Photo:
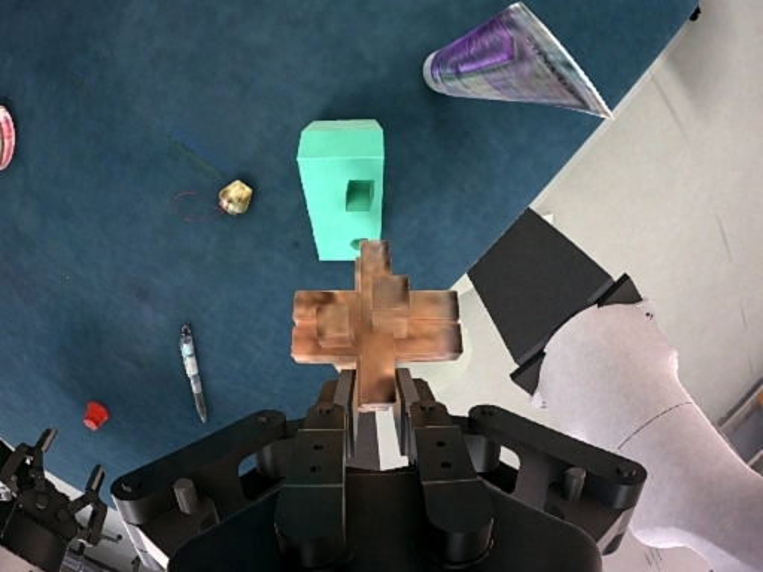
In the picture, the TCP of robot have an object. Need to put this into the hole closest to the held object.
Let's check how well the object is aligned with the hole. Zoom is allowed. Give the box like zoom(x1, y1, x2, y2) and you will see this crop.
zoom(160, 60, 610, 510)
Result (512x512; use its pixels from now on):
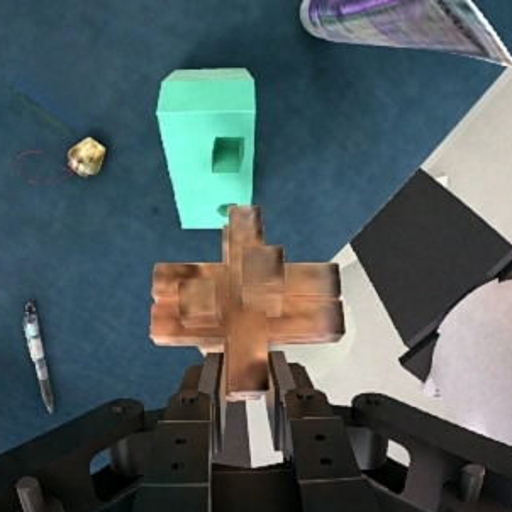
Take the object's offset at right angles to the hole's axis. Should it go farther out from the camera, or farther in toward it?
Farther out from the camera, 10 mm.
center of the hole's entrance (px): (227, 155)
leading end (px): (241, 222)
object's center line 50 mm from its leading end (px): (243, 336)
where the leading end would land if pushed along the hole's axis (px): (241, 143)
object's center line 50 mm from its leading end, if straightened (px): (242, 336)
